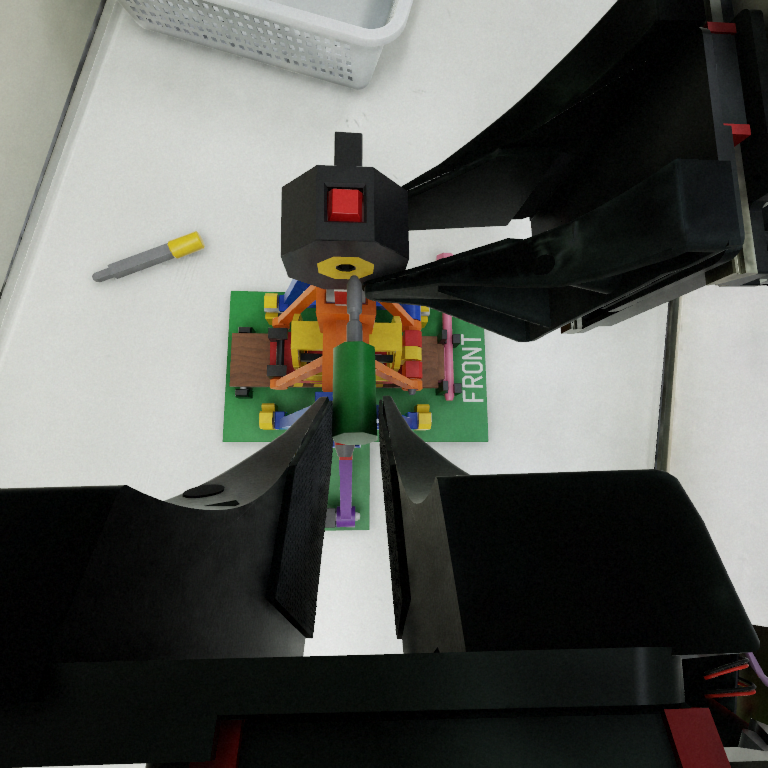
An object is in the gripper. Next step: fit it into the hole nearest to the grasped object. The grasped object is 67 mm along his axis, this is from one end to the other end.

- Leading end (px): [354, 276]
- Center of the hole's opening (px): [345, 268]
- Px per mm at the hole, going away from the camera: 1.0
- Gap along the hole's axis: 3 mm
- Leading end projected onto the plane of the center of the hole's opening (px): [354, 269]

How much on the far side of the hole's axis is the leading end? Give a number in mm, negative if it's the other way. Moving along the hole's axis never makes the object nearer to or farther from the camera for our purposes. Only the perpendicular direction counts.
2

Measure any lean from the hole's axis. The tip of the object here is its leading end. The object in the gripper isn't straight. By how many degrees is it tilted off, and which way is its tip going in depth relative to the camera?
16°, tip away from the camera

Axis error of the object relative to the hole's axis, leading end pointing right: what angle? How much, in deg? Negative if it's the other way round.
1

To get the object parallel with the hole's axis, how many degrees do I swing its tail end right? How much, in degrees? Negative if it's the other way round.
1
